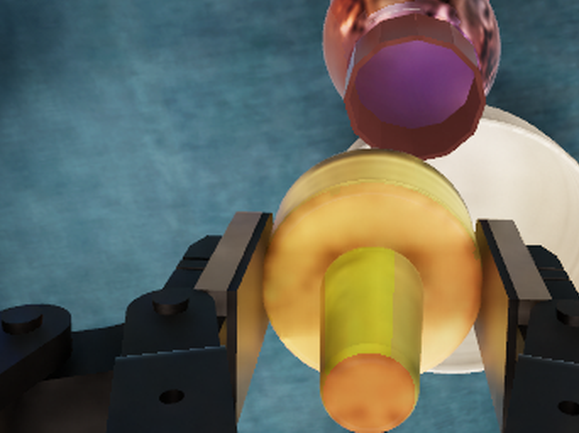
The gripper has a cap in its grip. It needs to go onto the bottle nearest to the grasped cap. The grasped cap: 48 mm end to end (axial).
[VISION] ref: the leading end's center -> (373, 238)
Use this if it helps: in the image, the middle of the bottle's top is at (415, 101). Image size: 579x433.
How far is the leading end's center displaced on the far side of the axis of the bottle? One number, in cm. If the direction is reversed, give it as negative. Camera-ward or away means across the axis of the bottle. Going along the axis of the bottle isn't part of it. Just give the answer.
1.15
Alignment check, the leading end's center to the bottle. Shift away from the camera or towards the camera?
Towards
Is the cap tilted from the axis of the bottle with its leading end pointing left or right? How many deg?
0 degrees
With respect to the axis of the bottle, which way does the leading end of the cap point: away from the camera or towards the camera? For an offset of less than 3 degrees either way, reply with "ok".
Away
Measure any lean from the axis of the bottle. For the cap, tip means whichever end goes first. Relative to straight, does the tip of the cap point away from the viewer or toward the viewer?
away
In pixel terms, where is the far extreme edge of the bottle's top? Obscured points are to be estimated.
(415, 162)
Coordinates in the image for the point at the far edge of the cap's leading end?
(376, 327)
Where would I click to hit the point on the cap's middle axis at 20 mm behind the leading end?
(372, 291)
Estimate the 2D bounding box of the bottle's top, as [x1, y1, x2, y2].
[345, 35, 485, 162]
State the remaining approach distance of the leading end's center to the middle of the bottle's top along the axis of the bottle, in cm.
3.97 cm
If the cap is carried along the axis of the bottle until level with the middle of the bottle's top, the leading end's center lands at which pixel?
(375, 142)
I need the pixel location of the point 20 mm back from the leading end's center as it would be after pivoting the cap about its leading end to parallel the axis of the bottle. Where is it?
(371, 306)
